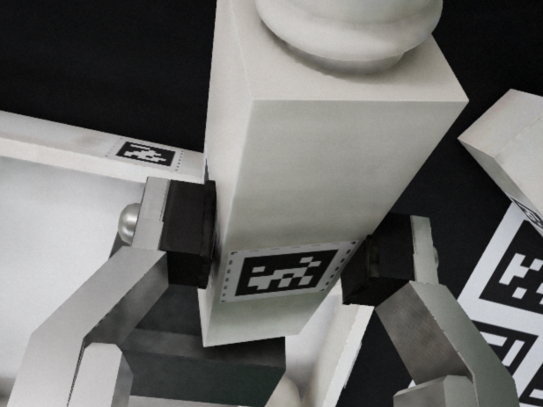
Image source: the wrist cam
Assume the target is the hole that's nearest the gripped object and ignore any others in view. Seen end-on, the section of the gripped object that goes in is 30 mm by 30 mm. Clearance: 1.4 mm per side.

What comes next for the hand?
Swing the gripped object's rear end 12 degrees further from the camera, pivoting on its leading end. Turn it 13 degrees clockwise, as seen from its rear end. Move the gripped object 21.5 mm to the left and 2.6 mm further from the camera. Then slide it straight in.
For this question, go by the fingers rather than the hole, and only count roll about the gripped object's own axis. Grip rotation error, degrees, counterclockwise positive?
+13°
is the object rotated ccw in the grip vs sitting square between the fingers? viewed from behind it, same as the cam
yes
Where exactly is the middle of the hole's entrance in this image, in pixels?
[179, 288]
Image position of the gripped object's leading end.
[245, 294]
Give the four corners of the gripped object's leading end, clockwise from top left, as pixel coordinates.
[194, 257], [281, 250], [299, 334], [203, 347]
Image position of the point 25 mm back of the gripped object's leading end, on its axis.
[257, 260]
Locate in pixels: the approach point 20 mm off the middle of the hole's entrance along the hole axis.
[186, 251]
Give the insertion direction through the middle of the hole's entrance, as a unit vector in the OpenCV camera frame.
[-0.25, 0.70, 0.67]
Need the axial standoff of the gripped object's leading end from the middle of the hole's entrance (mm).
9.5 mm
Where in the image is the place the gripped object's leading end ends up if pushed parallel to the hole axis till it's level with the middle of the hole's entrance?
[239, 310]
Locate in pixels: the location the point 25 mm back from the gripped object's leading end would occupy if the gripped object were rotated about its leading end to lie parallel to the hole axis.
[263, 245]
